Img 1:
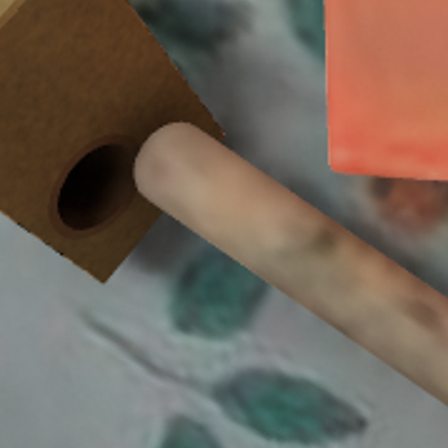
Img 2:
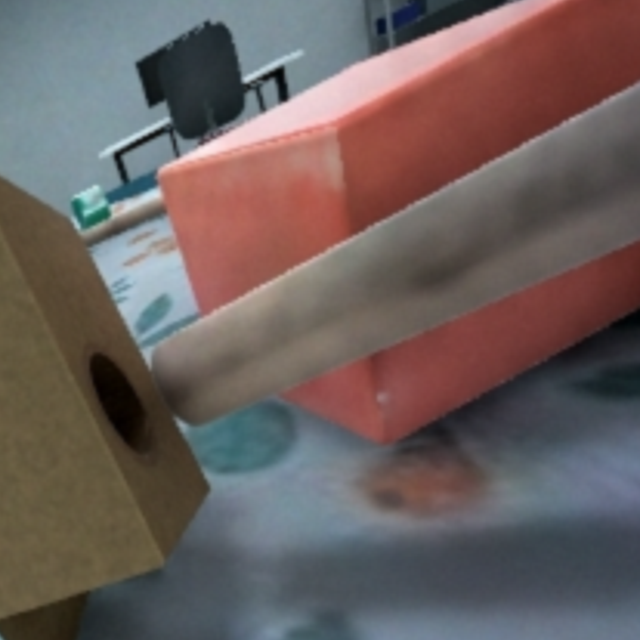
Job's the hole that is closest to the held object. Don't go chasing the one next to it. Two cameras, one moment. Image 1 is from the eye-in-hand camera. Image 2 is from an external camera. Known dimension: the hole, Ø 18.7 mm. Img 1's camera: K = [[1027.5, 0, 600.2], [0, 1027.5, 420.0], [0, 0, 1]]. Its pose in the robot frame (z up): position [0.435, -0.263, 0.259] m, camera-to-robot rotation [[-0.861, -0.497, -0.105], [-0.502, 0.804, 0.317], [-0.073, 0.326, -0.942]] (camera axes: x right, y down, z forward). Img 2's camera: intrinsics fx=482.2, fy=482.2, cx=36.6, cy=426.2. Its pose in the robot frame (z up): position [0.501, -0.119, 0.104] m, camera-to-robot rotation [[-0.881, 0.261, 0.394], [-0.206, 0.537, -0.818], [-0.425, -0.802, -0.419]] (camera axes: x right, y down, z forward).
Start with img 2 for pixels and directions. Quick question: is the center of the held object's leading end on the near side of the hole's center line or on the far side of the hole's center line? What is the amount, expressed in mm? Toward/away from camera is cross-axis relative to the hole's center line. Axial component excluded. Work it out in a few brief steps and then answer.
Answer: Img 2: leading end at [161, 392], hole at [122, 403]
Img 1: leading end at [154, 150], hole at [98, 187]
Let g be the gap along the axis, d the offset away from img 2's camera, and s the offset downward in img 2
s ≈ 1.5 mm
In img 2 it looks 6.9 mm out along the axis: 0.95 g + 0.31 d = 6.9
In img 1 it looks -11.8 mm across the axis (down is positive): -1.0 d + 0.02 s = -11.8
Solving: g = 3.4 mm, d = 11.8 mm
Final answer: 11.8 mm to the far side

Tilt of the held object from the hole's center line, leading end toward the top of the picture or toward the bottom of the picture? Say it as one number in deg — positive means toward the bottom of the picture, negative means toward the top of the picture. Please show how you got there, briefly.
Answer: Leading end at [161, 392]
50 mm back along its center line: [503, 228]
If it were straight, that would be at [497, 220]
The difference has a component of 10.0 px toward the bottom of the picture
At about 7.58 px/mm, that's 10.0 / 7.58 = 1.3 mm
Its back end leans asin(1.3 / 50) = 1° that way, so its leading end points toward the top of the picture
Final answer: -1
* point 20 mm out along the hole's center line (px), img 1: [181, 244]
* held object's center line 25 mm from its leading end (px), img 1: [257, 222]
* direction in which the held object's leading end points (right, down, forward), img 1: [-0.82, -0.56, 0.07]
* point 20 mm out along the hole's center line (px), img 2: [241, 340]
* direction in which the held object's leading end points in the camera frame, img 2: [-0.78, 0.40, 0.48]
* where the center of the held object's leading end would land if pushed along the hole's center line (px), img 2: [144, 401]
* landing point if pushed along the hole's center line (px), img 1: [140, 141]
